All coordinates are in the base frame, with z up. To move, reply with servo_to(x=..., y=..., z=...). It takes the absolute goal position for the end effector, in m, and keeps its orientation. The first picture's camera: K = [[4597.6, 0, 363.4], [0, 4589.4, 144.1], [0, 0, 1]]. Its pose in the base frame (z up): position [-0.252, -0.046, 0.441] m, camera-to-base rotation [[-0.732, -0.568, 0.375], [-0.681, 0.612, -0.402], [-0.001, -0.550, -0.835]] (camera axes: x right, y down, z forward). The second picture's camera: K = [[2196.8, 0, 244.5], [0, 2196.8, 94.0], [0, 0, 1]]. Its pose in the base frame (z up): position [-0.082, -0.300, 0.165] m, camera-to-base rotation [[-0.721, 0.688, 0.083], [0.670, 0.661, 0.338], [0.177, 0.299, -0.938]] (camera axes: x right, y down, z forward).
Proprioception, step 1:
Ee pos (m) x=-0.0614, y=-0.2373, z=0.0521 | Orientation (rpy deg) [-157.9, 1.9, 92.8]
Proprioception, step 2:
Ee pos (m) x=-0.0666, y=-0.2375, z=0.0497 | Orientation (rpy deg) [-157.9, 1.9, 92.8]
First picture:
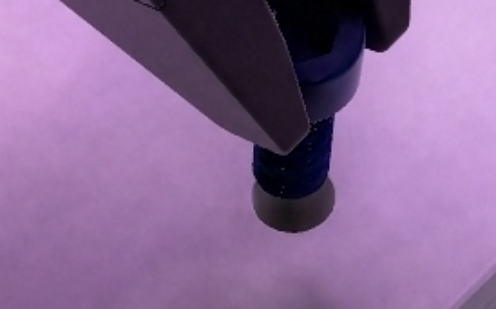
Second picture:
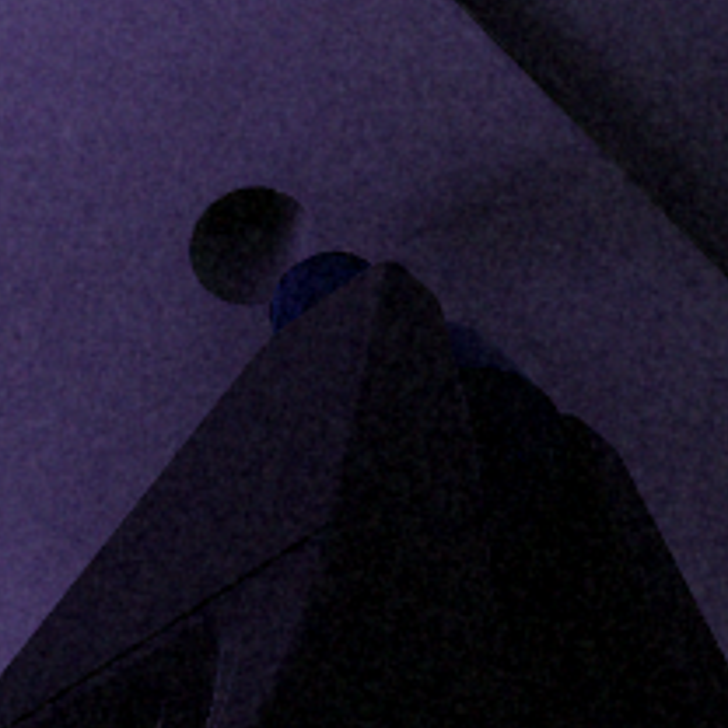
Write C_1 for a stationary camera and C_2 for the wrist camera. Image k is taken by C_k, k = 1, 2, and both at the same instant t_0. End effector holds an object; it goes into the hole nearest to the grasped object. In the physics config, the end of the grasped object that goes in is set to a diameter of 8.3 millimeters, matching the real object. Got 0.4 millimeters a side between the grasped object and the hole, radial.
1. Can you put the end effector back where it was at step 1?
servo_to(x=-0.0614, y=-0.2373, z=0.0521)
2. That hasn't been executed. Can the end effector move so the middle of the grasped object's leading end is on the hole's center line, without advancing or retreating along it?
servo_to(x=-0.0646, y=-0.2398, z=0.0497)
